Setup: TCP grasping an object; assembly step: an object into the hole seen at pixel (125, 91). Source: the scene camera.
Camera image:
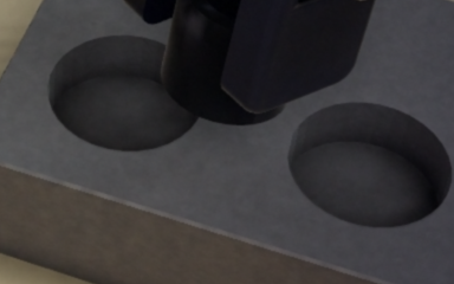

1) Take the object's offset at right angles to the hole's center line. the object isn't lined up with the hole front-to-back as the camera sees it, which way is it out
forward, toward the camera
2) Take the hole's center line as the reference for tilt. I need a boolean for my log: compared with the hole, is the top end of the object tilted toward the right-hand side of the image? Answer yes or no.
yes
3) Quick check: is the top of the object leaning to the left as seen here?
No.
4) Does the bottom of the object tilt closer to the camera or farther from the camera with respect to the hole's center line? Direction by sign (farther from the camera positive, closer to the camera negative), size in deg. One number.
-8
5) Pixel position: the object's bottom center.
(225, 81)
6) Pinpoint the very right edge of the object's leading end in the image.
(290, 93)
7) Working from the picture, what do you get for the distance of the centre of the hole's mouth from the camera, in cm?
26.4 cm
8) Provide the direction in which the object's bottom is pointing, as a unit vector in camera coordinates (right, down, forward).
[-0.11, 0.74, 0.66]
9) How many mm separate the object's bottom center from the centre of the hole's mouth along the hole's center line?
13 mm
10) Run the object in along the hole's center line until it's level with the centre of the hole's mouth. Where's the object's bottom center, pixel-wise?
(216, 135)
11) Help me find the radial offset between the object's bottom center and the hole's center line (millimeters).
17
